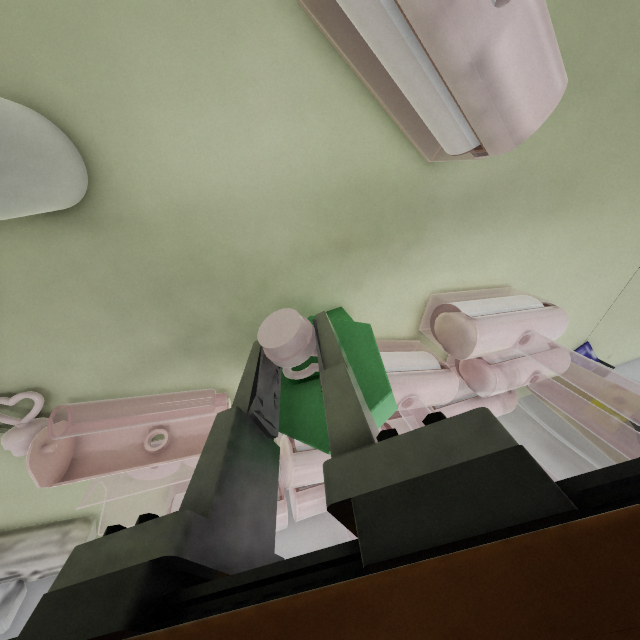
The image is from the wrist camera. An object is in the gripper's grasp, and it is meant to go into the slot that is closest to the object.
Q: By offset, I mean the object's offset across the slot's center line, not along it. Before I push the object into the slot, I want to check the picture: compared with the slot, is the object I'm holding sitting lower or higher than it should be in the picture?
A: lower
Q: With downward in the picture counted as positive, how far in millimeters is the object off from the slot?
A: +1.6 mm
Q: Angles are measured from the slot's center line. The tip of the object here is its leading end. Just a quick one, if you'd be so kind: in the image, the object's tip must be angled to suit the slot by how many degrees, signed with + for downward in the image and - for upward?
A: -4°
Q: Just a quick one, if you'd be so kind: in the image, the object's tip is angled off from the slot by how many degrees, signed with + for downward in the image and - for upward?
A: +4°
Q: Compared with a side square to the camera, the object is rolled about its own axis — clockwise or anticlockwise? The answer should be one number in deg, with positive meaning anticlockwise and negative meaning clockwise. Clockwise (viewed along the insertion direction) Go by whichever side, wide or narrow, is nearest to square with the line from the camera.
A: -30
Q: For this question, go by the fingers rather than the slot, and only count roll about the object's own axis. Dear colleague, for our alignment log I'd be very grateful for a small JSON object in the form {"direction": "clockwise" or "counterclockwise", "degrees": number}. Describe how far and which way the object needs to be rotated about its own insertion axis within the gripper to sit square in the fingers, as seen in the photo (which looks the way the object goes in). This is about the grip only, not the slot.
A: {"direction": "counterclockwise", "degrees": 6}
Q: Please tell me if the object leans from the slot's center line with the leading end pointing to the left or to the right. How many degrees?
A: Right, 2°
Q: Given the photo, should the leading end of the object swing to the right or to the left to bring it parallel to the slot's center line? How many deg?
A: Left, 2°
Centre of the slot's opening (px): x=317, y=371
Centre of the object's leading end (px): x=317, y=372
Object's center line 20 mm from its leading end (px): x=300, y=352
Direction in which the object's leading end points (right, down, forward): [0.37, 0.59, 0.71]
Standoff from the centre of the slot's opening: 2.6 mm
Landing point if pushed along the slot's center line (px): x=319, y=374
